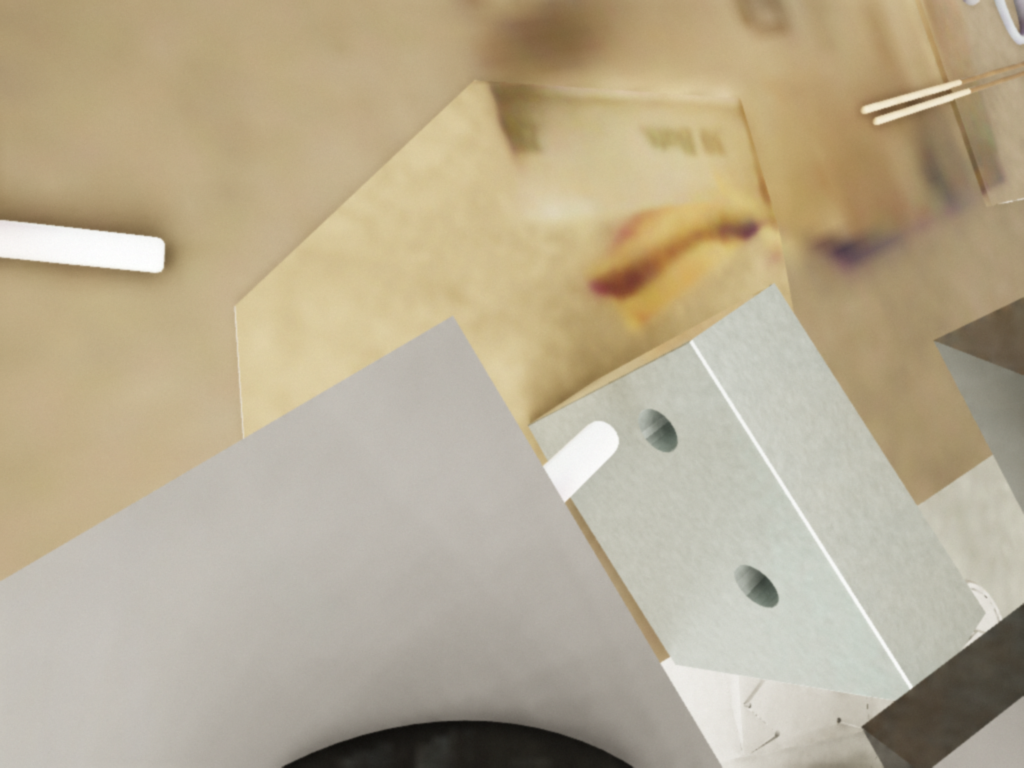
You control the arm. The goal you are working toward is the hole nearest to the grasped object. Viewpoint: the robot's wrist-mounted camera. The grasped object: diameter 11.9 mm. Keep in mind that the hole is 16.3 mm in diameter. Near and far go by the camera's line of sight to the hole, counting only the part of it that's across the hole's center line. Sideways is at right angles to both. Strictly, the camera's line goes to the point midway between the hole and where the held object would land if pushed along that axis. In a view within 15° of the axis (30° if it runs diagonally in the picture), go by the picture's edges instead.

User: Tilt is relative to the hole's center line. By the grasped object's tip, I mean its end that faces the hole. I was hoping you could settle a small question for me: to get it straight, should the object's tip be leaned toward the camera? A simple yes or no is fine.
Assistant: Yes

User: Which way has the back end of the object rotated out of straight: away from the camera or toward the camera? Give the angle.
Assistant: Toward the camera, 14.0°

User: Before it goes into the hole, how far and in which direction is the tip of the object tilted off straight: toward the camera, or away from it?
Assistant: 14.0° away from the camera

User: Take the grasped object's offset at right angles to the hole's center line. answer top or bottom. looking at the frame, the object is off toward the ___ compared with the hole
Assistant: top

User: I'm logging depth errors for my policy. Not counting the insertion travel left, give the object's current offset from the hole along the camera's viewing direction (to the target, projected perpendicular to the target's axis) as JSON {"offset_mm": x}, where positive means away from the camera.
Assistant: {"offset_mm": 1}

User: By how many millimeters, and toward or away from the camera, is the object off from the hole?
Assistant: 1 mm away from the camera.

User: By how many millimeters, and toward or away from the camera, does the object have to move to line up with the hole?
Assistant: 1 mm toward the camera.
